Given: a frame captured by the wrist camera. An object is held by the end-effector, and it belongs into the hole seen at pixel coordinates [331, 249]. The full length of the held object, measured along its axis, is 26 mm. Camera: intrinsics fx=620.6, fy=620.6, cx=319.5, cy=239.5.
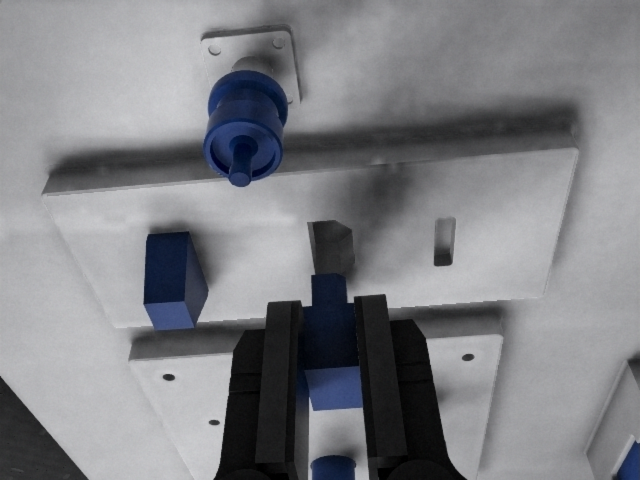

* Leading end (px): [331, 292]
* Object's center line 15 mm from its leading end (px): [333, 346]
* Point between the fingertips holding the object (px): [330, 350]
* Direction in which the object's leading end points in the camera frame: [-0.03, -0.78, 0.63]
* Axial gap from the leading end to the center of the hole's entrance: 5 mm
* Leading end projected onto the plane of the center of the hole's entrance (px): [330, 277]
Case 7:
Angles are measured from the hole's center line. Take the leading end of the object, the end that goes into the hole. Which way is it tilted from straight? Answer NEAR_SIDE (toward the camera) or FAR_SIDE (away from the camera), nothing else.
NEAR_SIDE
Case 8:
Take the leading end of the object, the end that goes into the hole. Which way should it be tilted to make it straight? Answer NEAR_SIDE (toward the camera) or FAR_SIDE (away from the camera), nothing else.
FAR_SIDE
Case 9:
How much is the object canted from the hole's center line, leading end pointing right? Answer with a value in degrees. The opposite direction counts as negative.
-1
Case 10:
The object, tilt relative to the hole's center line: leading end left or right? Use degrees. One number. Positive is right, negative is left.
-1
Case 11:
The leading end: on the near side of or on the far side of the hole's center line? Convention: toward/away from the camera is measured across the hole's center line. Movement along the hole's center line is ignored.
Far side
